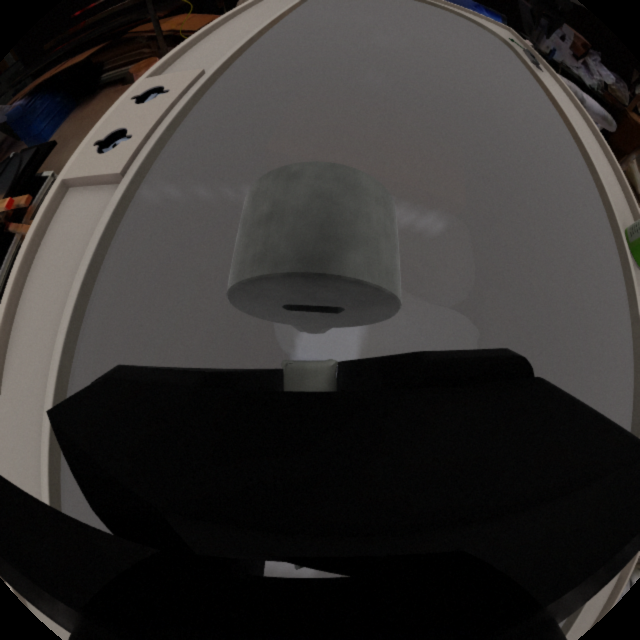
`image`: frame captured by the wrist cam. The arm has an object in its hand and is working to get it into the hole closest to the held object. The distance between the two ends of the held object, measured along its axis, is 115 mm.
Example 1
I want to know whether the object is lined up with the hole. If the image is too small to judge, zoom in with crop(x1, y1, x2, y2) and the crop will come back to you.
crop(250, 290, 360, 400)
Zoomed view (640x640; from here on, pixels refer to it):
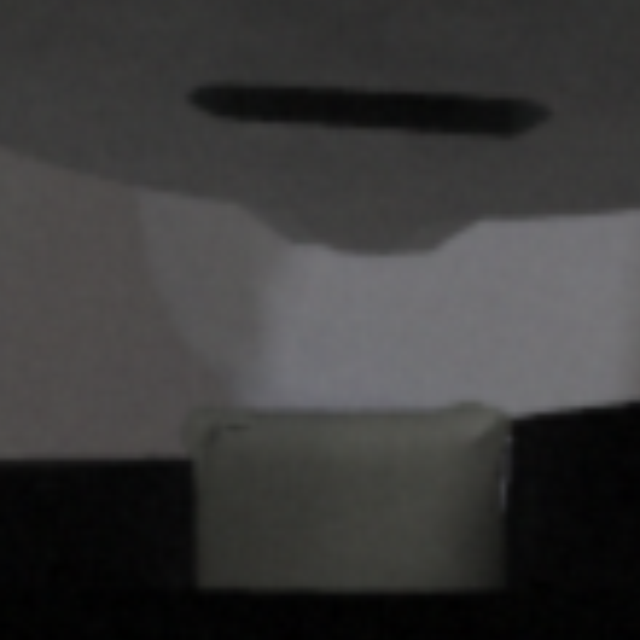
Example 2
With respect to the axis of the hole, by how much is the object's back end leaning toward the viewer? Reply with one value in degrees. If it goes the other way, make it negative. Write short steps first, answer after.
If it were straight, the object would be seen about 84° from end-on
It's seen about 95° from end-on
Its back end leans 95 - 84 = 11° away from the viewer, so its leading end points toward the viewer
Final answer: -11
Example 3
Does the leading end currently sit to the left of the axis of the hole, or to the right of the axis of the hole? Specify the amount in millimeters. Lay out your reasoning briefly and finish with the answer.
Leading end at (345, 401), hole at (368, 109)
Gap along the axis ≈ 20.4 mm
Pushed straight in, it lands at (364, 110)
Its miss has a component of 4.2 px to the left
Scale that way ≈ 14.31 px/mm
Offset = 4.2 / 14.31 = 0.3 mm
Final answer: 0.3 mm left
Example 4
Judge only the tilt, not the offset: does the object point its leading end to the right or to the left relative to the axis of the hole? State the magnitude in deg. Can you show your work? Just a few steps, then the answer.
Leading end at (345, 401)
10 mm back along its center line: (346, 547)
If it were straight, that would be at (336, 549)
The difference has a component of 9.7 px to the right
At about 14.87 px/mm, that's 9.7 / 14.87 = 0.7 mm
Its back end leans asin(0.7 / 10) = 4° that way, so its leading end points to the left
Final answer: 4° left
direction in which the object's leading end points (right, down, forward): [0.00, -1.00, 0.05]
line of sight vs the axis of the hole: 74°
